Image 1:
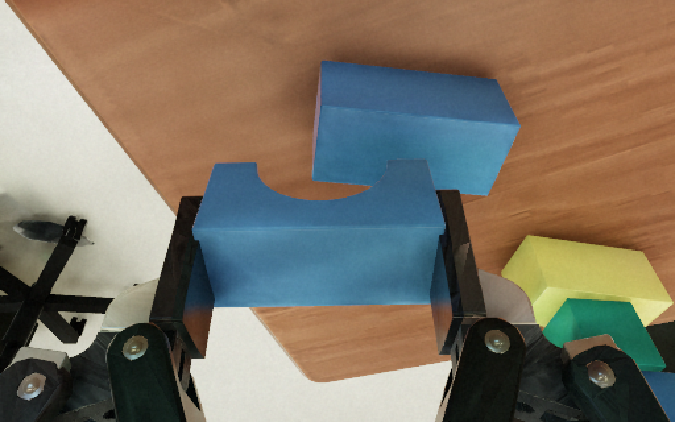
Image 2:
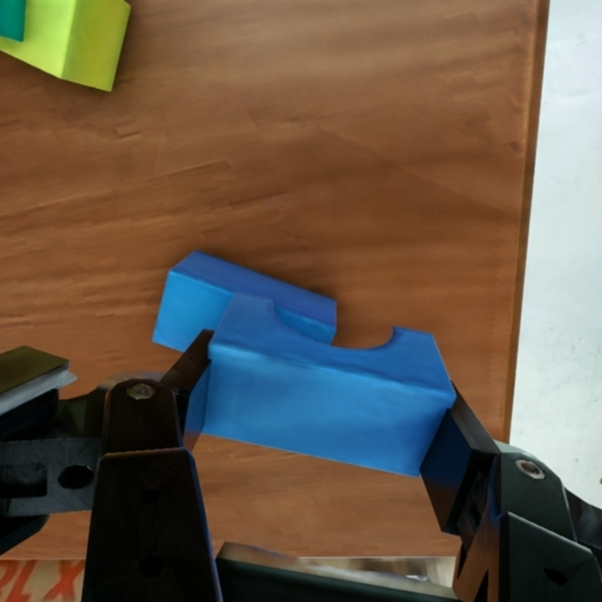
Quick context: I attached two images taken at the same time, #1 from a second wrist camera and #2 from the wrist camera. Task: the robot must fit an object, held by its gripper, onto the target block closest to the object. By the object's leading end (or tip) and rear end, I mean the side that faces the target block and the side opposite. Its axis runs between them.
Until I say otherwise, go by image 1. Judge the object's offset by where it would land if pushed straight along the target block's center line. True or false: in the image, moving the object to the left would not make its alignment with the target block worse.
False
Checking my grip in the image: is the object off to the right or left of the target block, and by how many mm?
Left, 28.7 mm
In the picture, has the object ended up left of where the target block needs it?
Yes
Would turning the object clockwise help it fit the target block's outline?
Yes.
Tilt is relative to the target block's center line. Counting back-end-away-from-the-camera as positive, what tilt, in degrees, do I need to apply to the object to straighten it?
5 degrees
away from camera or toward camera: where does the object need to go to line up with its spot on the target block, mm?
toward camera, 4.0 mm
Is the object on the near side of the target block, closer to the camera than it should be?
No
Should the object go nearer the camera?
Yes
